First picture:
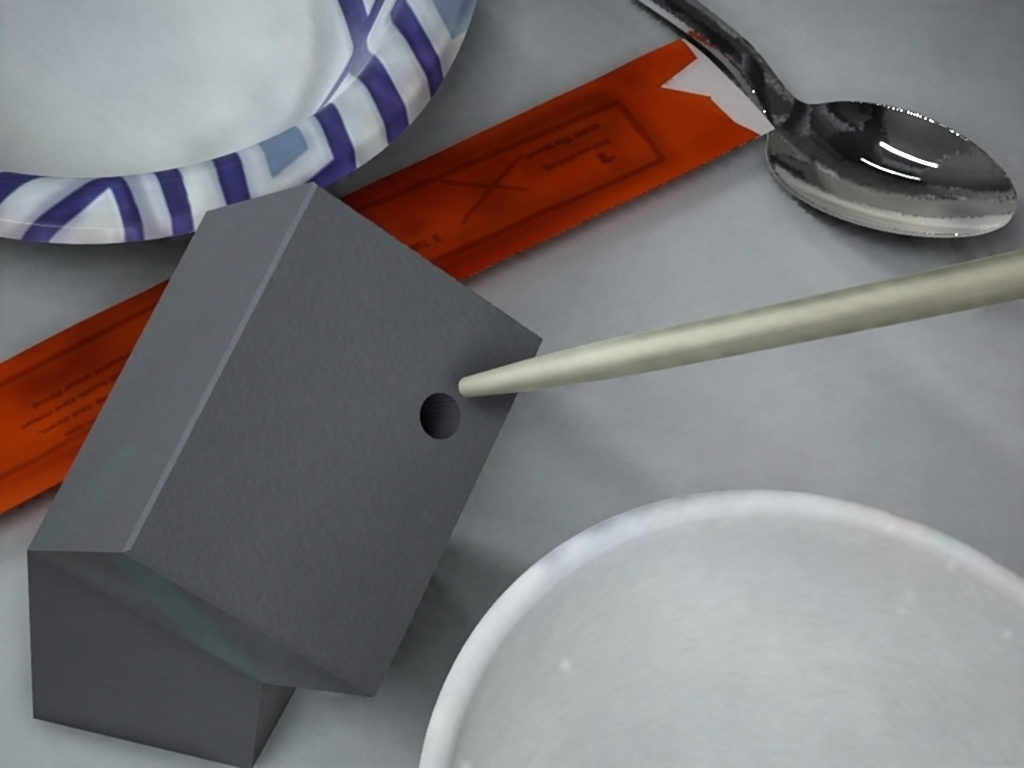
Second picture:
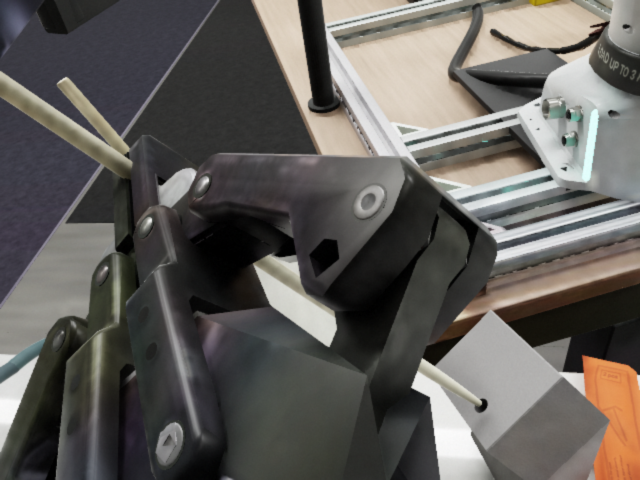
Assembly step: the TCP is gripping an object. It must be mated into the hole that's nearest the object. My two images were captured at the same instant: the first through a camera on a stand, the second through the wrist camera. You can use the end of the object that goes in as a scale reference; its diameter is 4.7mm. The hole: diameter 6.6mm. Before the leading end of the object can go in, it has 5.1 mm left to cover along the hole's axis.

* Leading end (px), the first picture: [464, 387]
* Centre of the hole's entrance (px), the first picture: [440, 416]
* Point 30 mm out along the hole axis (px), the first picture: [555, 406]
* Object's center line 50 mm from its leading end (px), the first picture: [702, 336]
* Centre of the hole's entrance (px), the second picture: [481, 405]
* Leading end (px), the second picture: [479, 403]
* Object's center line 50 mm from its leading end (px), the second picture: [402, 352]
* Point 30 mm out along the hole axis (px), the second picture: [436, 369]
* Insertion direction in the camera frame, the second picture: [0.70, 0.59, 0.40]
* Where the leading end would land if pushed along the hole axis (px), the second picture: [486, 409]
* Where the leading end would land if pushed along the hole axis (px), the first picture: [446, 389]
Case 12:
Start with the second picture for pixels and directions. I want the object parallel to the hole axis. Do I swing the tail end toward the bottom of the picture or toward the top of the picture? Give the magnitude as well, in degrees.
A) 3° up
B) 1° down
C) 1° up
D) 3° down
A
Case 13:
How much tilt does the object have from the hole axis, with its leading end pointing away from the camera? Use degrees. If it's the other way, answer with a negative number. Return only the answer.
6
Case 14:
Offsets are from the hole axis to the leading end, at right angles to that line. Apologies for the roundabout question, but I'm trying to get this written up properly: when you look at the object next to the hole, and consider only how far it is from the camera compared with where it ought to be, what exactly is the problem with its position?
It's too close to the camera
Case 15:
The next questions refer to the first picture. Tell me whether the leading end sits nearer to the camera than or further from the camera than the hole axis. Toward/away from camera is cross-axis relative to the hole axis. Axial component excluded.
Further
